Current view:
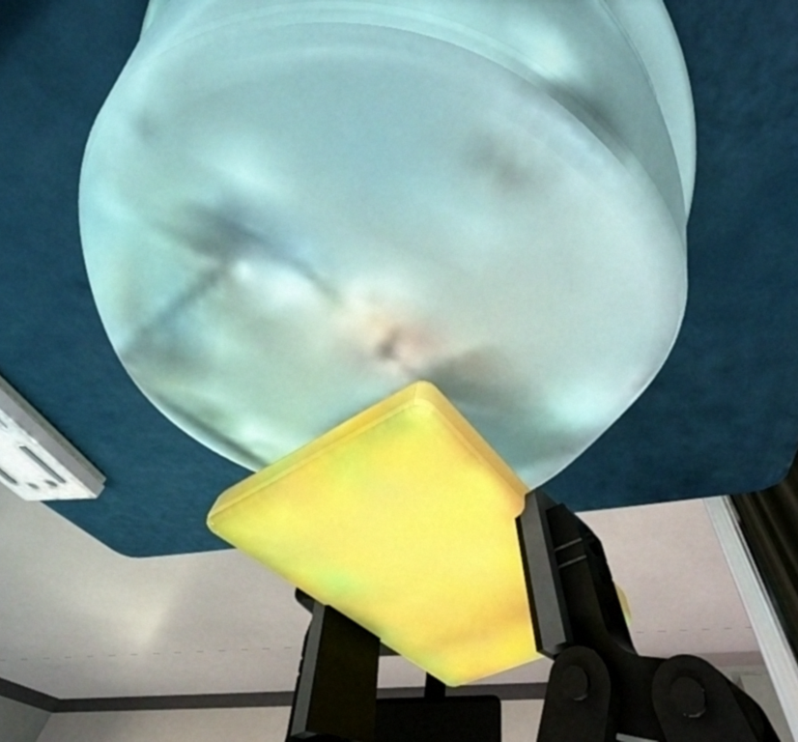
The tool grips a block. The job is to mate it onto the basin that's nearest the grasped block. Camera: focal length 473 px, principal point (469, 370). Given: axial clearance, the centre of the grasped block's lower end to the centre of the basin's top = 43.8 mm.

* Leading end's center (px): (439, 545)
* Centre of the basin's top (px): (385, 368)
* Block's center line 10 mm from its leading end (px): (437, 575)
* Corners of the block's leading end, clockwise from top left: (220, 492), (419, 365), (627, 591), (452, 655)
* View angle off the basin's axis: 43.0 degrees
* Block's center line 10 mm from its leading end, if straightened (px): (436, 578)
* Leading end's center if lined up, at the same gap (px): (355, 481)
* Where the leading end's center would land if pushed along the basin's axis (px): (449, 432)

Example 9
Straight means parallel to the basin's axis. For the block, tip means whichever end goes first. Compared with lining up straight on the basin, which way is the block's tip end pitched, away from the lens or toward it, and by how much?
Away from the lens, 9.0°

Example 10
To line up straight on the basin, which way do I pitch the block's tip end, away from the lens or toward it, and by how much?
Toward the lens, 9.0°

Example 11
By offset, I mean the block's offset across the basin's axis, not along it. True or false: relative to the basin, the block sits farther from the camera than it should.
True

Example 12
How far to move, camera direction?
26.5 mm toward the camera.
